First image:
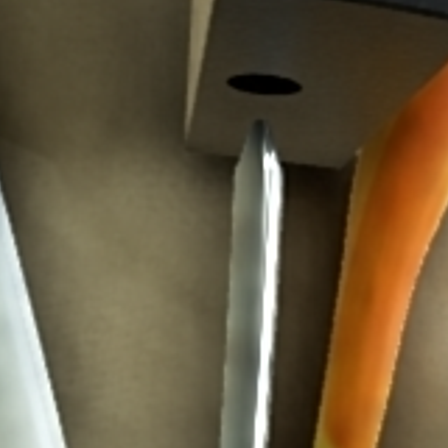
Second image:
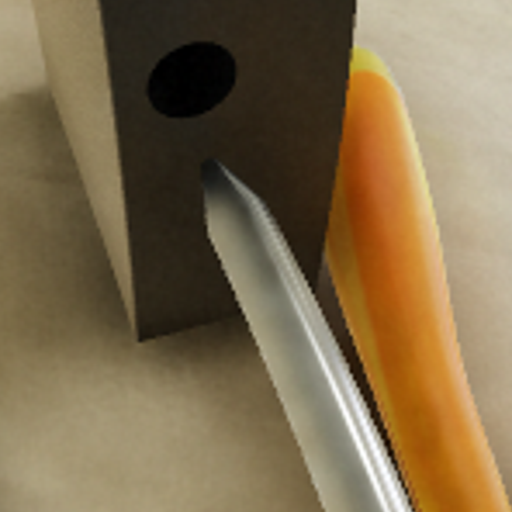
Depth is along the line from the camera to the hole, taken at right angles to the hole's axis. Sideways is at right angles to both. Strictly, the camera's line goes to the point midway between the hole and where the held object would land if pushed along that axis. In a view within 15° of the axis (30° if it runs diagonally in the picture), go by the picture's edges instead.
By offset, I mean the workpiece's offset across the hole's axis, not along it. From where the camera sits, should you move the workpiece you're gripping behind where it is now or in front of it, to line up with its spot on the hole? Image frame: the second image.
In front
